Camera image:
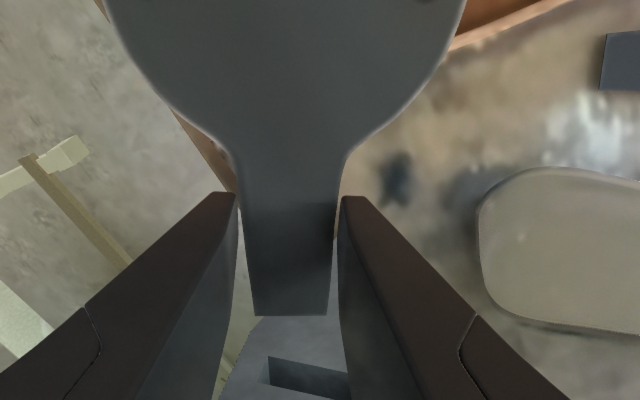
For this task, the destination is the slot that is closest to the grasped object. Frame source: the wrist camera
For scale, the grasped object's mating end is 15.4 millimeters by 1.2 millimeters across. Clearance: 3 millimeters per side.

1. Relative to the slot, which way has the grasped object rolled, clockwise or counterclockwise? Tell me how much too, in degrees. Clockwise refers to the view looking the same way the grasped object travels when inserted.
Counterclockwise, 16°
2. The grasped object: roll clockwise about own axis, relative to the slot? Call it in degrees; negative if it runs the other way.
-16
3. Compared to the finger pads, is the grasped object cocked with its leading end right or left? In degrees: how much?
Right, 3°
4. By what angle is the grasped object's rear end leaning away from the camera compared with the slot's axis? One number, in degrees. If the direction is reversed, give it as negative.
-1
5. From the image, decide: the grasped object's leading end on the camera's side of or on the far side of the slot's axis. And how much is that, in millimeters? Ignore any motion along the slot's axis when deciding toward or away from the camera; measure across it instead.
Far side, 1.8 mm
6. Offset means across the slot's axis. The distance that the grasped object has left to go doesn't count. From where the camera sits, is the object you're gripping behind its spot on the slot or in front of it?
Behind
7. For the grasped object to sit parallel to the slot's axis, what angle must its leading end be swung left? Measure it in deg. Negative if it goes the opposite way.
-1
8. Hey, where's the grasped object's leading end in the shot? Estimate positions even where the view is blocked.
(290, 313)
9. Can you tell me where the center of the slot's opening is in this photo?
(309, 378)
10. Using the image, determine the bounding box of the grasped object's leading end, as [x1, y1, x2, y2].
[254, 311, 326, 316]
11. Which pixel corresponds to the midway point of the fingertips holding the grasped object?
(281, 218)
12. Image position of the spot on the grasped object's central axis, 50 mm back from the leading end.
(285, 72)
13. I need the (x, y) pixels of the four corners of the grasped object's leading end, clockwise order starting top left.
(254, 311), (326, 311), (326, 315), (254, 316)
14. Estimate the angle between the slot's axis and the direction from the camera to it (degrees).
37°
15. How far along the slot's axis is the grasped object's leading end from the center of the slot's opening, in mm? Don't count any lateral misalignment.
18.2 mm
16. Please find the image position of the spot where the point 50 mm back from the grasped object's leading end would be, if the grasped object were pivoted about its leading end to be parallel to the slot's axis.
(279, 70)
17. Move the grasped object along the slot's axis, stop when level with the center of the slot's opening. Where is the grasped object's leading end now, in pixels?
(293, 372)
